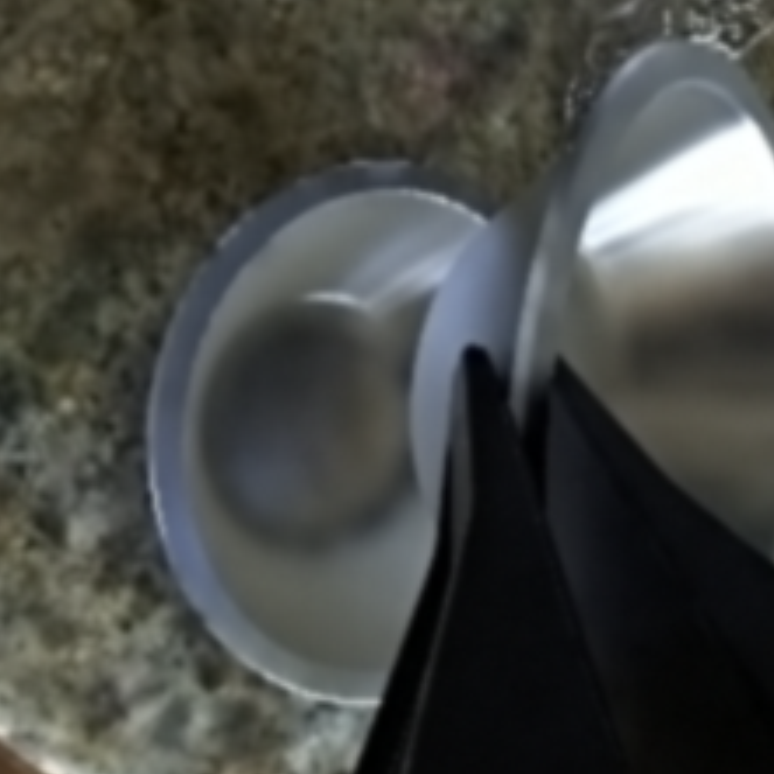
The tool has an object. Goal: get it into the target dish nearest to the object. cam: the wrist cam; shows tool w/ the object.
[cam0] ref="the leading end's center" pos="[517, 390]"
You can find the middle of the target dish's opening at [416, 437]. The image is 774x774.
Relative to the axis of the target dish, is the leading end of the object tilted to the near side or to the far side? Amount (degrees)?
11° to the near side

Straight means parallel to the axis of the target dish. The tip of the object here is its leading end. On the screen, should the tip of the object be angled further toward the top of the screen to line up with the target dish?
No

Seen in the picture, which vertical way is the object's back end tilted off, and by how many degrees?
Down, 4°
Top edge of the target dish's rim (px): [432, 193]
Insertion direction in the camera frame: [-0.63, 0.18, 0.76]
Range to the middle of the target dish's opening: 22.3 cm
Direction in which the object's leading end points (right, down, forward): [-0.76, 0.07, 0.65]
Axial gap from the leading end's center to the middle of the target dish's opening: 35.0 mm
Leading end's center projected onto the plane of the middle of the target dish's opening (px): [418, 387]
